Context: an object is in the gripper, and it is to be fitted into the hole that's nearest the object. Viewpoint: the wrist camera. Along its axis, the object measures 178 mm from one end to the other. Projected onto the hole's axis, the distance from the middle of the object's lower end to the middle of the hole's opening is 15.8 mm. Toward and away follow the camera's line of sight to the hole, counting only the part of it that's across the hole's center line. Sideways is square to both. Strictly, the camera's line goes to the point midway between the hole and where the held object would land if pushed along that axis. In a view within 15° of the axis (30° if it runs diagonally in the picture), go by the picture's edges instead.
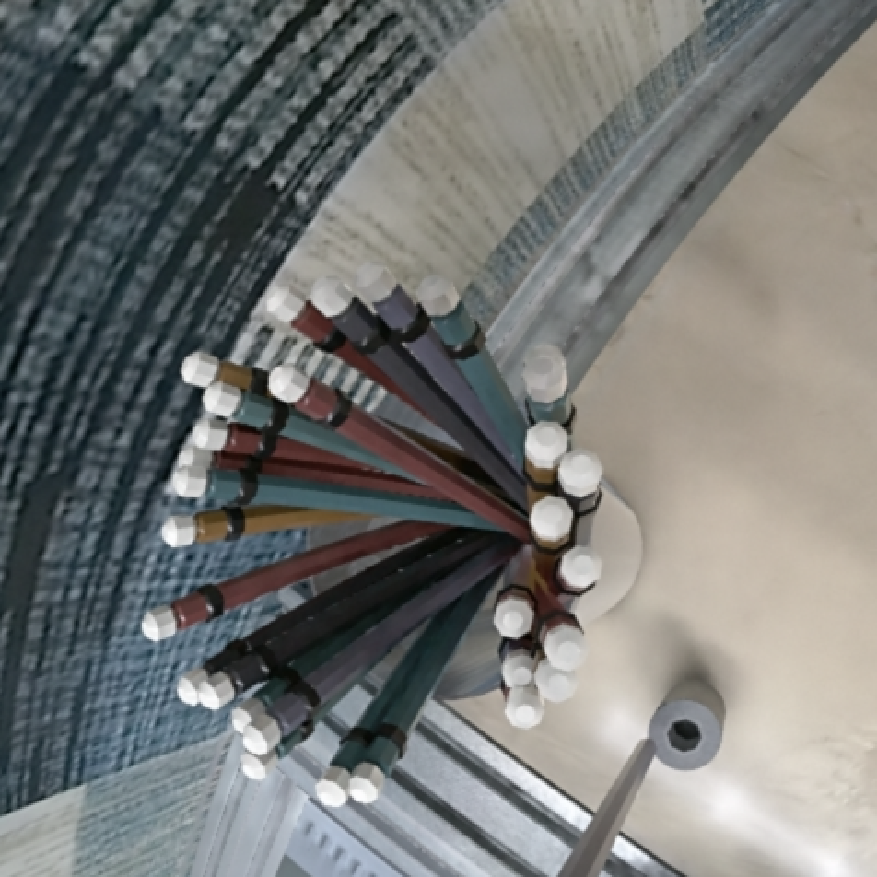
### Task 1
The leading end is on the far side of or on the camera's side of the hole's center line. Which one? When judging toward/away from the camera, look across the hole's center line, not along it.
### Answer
far side

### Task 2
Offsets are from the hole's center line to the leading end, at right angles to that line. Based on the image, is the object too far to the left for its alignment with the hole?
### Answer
Yes

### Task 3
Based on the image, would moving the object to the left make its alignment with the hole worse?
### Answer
Yes

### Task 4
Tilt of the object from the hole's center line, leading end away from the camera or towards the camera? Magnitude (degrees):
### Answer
4° away

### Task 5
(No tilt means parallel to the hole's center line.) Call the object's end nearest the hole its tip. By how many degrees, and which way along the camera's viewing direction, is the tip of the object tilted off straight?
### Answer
4° away from the camera

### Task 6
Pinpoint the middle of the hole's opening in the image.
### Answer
[684, 735]

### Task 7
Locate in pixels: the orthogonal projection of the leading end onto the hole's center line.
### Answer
[679, 747]

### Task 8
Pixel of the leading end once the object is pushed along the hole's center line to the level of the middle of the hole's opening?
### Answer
[653, 736]
